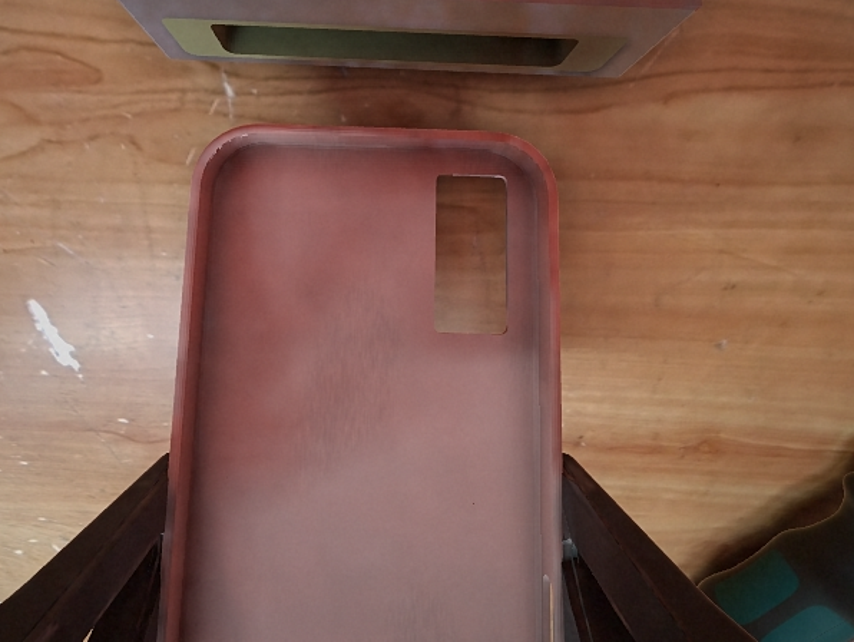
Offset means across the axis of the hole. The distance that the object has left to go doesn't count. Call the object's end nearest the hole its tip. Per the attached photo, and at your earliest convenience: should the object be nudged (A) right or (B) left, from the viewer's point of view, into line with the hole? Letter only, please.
A
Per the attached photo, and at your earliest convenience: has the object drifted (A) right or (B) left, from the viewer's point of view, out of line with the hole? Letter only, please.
B
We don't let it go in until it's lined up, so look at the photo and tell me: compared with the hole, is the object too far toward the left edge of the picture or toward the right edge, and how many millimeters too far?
Toward the left edge, 3 mm
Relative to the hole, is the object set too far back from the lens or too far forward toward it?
Too far back from the lens, 4 mm.
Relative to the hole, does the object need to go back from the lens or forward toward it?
Forward toward the lens, 4 mm.
